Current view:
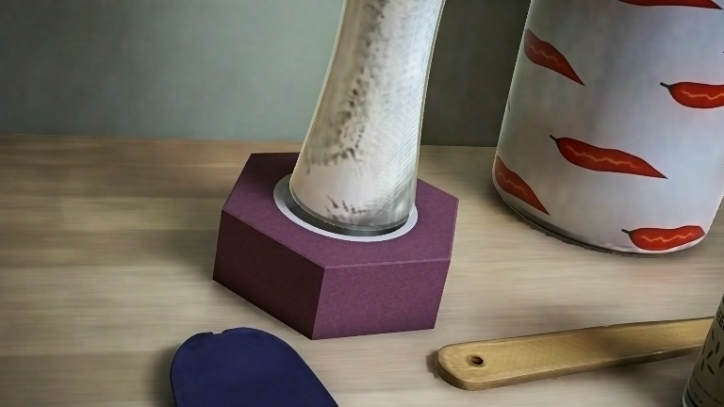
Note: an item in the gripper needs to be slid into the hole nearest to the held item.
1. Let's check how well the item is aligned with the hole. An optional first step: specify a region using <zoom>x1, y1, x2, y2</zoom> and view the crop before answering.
<zoom>170, 70, 480, 380</zoom>
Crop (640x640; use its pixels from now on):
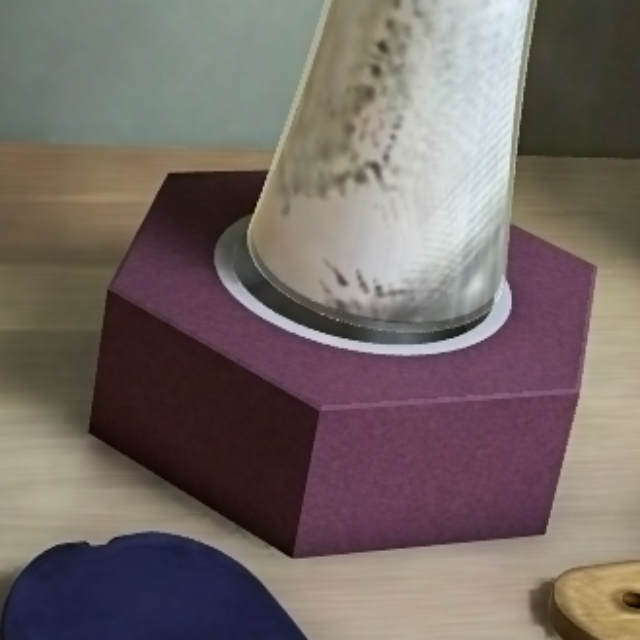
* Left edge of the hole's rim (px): [232, 249]
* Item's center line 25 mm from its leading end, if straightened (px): [394, 165]
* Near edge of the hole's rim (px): [351, 340]
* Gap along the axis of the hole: 4 mm
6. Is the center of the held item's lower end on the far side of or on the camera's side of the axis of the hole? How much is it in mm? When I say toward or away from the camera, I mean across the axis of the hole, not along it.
1 mm to the far side
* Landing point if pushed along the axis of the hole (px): [373, 274]
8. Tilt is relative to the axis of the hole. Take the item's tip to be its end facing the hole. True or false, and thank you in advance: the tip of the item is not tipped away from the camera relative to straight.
False
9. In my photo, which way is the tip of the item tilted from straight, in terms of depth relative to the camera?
Away from the camera
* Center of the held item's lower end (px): [376, 259]
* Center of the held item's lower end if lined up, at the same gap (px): [366, 260]
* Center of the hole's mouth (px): [363, 274]
